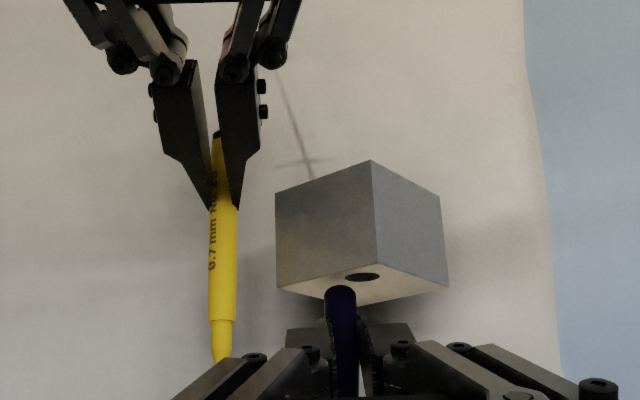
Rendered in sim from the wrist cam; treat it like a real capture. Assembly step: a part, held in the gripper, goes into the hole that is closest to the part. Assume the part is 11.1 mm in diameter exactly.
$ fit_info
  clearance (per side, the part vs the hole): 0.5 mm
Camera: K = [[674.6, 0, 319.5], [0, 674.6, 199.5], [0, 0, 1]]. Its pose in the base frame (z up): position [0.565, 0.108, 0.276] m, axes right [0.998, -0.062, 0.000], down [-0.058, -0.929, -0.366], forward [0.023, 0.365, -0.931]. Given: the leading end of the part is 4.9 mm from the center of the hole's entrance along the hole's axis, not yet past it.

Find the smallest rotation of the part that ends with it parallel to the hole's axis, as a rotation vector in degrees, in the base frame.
[24, -1, 1]

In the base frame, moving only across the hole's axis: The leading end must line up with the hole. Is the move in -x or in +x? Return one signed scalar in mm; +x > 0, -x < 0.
8.0

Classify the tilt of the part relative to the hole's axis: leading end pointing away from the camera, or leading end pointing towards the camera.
away

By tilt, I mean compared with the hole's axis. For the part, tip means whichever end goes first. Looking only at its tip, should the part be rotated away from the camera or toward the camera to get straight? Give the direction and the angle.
Toward the camera, 24°

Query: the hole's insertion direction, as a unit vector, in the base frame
[0.02, 1.00, 0.00]

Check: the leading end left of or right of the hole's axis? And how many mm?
left, 8.2 mm

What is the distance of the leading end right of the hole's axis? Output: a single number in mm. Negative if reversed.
-8.2

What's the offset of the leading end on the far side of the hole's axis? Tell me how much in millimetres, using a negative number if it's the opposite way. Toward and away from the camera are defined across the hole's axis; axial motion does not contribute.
2.5

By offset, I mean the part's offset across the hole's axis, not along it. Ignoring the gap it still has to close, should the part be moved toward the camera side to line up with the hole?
Yes
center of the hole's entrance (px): (362, 277)
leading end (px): (339, 294)
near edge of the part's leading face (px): (338, 284)
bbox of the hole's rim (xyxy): [344, 272, 379, 281]
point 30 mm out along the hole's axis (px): (368, 366)
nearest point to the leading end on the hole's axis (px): (363, 291)
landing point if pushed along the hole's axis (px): (338, 280)
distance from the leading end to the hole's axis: 8.5 mm
